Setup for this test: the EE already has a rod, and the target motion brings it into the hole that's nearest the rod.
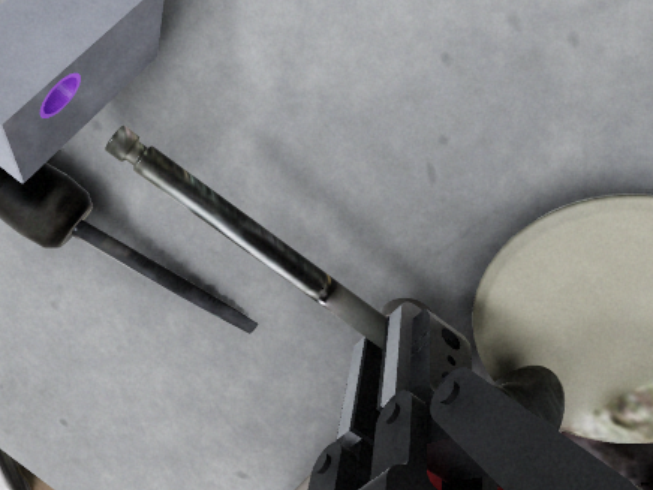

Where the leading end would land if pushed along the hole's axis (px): (61, 94)
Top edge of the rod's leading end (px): (123, 124)
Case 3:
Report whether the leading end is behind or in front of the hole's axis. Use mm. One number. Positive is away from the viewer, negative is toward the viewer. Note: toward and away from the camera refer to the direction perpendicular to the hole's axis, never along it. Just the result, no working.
-0.3
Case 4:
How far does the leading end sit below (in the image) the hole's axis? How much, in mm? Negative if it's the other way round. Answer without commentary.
-0.3
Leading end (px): (114, 137)
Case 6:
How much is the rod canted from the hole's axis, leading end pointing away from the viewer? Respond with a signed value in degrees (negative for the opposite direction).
-7.4
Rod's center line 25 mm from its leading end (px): (196, 196)
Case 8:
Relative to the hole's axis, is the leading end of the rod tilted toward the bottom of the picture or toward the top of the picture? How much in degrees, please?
Down, 3.2°
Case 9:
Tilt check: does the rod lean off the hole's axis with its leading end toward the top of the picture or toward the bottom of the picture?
Down
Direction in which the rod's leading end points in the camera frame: [-0.79, -0.58, -0.20]
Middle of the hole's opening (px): (60, 95)
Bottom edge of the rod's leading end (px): (104, 150)
